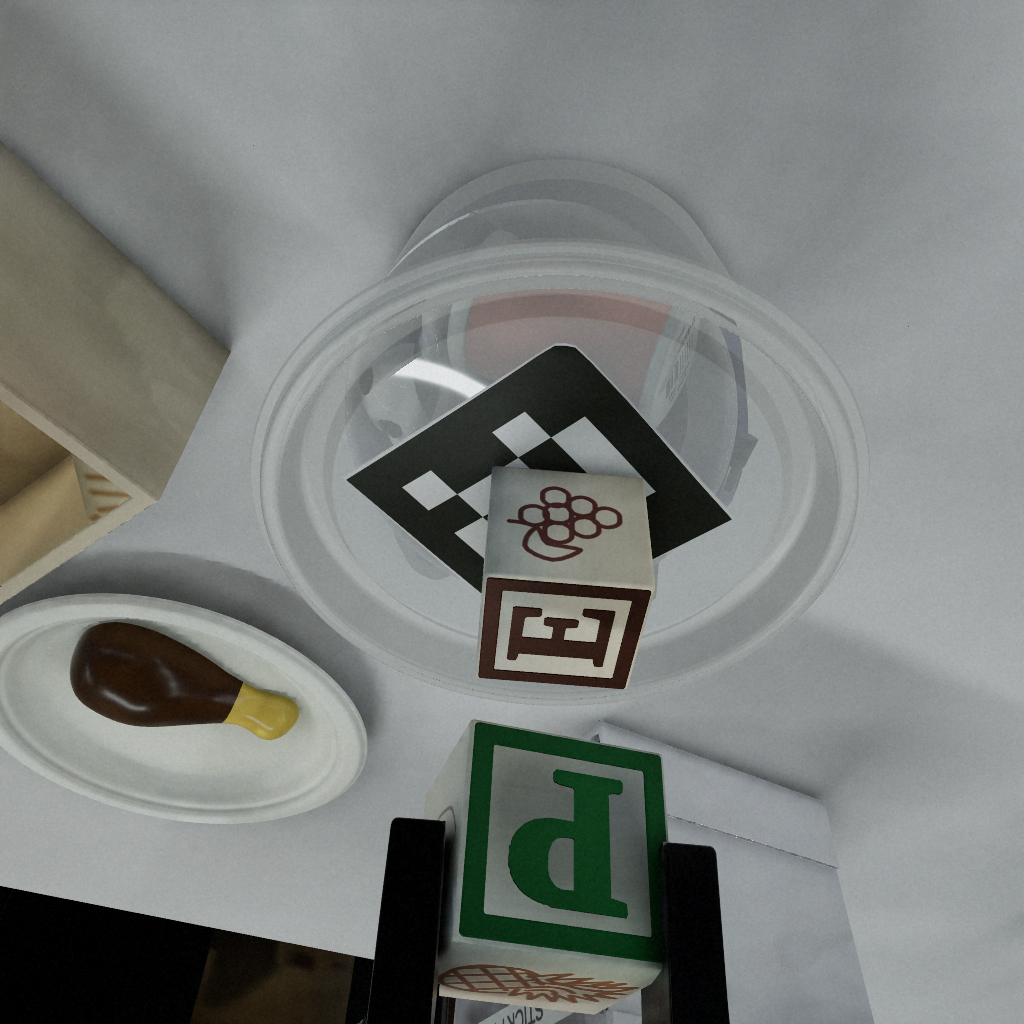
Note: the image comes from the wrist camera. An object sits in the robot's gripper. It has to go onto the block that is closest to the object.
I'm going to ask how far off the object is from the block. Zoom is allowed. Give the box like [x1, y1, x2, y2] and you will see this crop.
[230, 414, 840, 1024]
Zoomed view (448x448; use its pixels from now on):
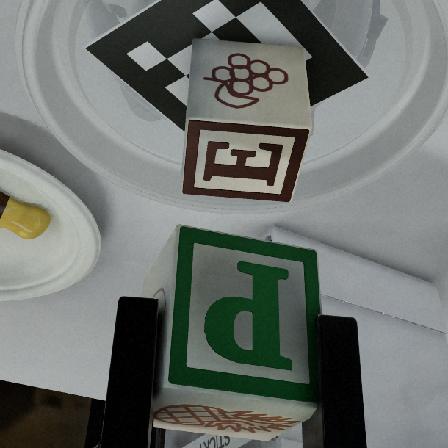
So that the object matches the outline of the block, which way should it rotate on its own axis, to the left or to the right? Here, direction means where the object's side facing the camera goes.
Left
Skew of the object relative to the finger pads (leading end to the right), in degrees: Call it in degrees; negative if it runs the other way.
0
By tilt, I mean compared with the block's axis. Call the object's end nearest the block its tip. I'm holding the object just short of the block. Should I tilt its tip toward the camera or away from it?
Away from the camera.
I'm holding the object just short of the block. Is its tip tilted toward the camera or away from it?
Toward the camera.
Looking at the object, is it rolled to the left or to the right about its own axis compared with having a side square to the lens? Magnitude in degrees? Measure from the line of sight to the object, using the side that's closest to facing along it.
18 degrees right
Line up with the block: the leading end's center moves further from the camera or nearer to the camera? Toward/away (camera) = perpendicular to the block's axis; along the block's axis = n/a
Further
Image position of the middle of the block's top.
(242, 164)
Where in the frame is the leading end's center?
(226, 264)
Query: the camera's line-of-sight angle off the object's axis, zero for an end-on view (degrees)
66
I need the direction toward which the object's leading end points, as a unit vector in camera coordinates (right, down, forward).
[0.05, -0.76, 0.64]
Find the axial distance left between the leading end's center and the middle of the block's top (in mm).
28.9
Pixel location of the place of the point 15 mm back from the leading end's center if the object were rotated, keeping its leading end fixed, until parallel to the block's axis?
(224, 333)
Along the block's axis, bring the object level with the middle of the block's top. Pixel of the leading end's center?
(228, 158)
